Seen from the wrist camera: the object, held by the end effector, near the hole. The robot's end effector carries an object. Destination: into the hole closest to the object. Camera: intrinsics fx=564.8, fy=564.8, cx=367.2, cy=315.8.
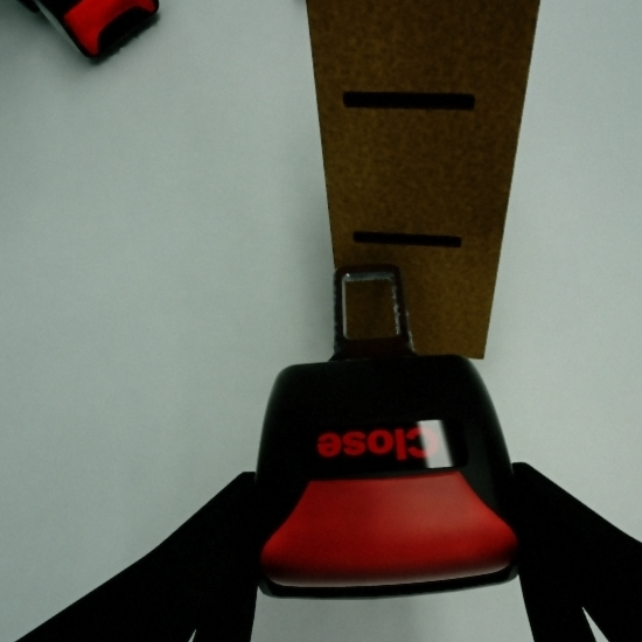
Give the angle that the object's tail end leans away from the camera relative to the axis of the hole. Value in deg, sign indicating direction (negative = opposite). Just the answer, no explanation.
0
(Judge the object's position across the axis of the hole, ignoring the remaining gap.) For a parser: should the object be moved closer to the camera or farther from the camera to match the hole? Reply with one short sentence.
It should be moved closer to the camera.
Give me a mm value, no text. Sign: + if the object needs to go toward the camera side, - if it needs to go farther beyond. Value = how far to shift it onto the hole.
4.5
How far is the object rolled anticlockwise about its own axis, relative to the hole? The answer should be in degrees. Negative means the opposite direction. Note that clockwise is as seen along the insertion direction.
-1
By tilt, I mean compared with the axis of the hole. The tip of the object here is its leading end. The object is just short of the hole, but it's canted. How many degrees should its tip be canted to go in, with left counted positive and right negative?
-11°
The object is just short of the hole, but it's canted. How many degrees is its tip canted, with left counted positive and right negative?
+11°
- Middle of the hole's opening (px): [406, 239]
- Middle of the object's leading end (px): [366, 266]
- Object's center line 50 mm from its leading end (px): [377, 412]
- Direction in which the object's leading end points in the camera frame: [-0.05, -0.73, 0.68]
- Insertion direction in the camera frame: [0.14, -0.70, 0.70]
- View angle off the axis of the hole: 37°
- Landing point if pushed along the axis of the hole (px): [371, 245]
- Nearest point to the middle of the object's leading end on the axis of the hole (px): [403, 261]
